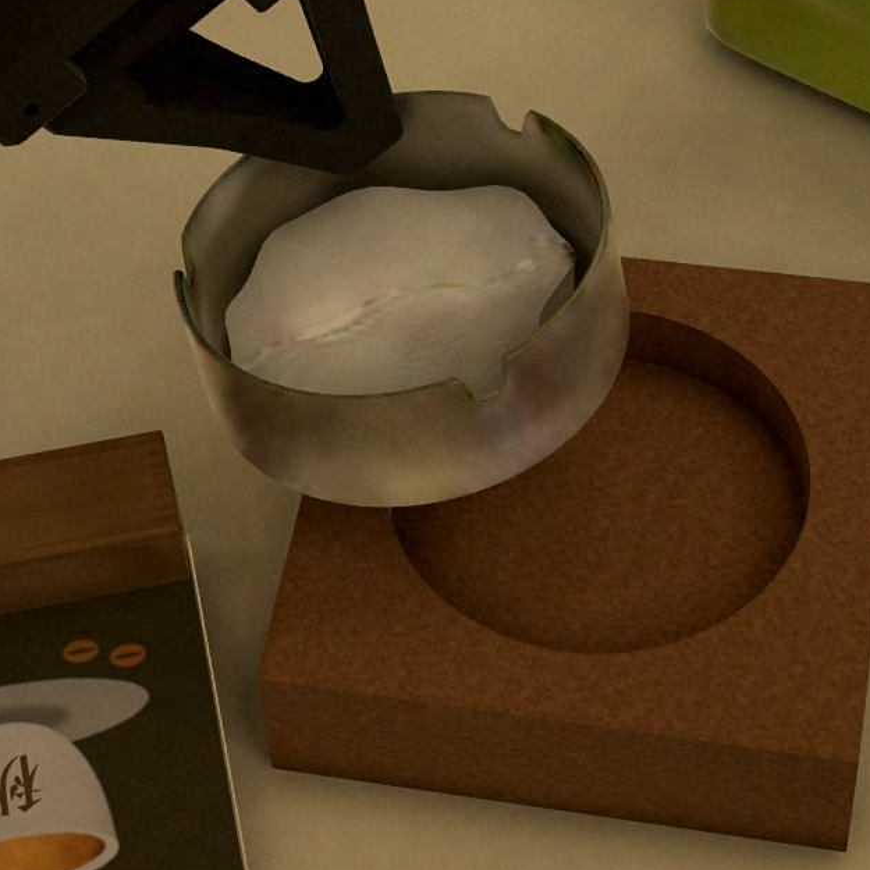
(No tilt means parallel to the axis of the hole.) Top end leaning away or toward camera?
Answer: away
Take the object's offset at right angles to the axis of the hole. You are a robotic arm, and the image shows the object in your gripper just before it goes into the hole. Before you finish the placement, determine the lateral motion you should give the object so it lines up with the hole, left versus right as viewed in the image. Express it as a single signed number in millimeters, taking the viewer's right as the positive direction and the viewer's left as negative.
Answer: +33 mm
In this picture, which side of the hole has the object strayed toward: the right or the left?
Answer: It has strayed toward the left.
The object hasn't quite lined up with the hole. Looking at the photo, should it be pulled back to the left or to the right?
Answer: It should be pulled back to the right.
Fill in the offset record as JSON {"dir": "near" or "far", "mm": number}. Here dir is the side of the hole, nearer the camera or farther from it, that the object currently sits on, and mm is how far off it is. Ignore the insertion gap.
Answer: {"dir": "far", "mm": 11}
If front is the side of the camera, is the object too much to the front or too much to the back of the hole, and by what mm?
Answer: Too much to the back, 11 mm.
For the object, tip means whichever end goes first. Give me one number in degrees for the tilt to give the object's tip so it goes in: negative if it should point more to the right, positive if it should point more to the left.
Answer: +7°
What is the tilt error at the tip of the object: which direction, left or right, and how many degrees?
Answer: Right, 7°
